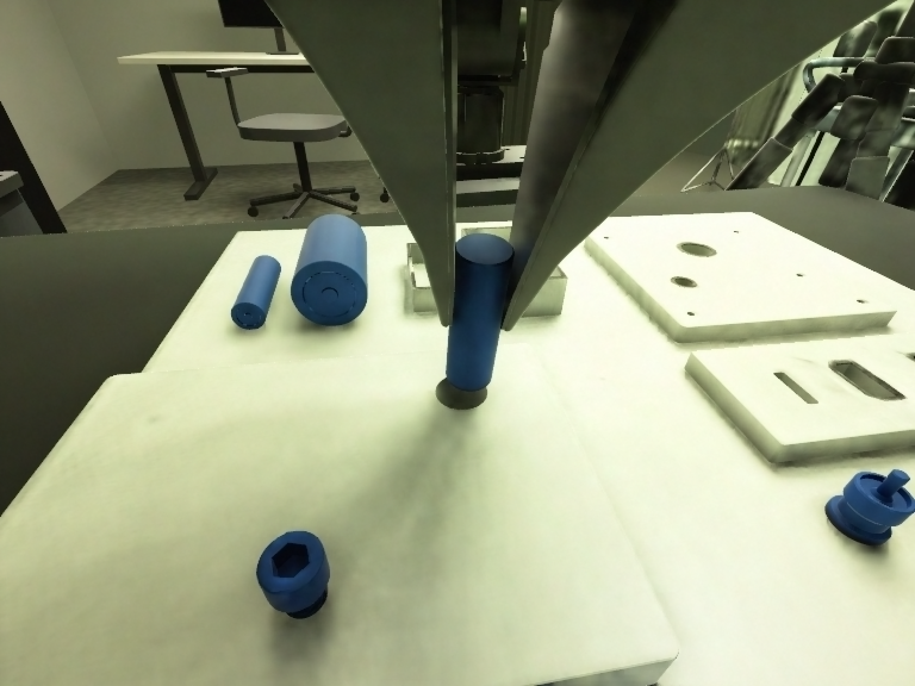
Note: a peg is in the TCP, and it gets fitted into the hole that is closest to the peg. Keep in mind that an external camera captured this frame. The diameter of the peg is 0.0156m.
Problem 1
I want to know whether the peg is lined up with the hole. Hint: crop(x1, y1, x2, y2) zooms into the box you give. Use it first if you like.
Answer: crop(360, 220, 620, 480)
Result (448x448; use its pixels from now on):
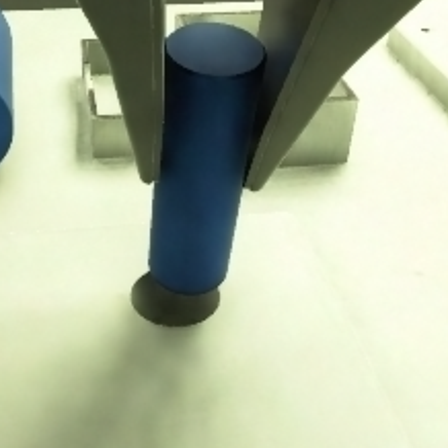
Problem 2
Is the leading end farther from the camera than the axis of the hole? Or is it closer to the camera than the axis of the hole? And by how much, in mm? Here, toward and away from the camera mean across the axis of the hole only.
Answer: 4 mm farther
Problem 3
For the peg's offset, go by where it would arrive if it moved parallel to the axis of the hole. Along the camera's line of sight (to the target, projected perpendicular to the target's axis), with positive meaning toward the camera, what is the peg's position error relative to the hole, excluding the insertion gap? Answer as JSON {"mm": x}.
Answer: {"mm": -4}
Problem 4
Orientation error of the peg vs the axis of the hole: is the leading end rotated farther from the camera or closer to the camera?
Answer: farther
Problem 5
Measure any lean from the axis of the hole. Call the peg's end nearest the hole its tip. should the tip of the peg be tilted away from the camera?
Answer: no
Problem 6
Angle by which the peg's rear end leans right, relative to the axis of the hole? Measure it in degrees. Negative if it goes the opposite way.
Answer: 3
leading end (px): (187,265)
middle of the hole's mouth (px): (175,294)
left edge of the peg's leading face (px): (147,262)
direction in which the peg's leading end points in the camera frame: [-0.06, 0.71, 0.70]
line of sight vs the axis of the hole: 48°
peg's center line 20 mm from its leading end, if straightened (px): (191,180)
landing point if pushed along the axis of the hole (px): (187,281)
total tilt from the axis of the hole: 9°
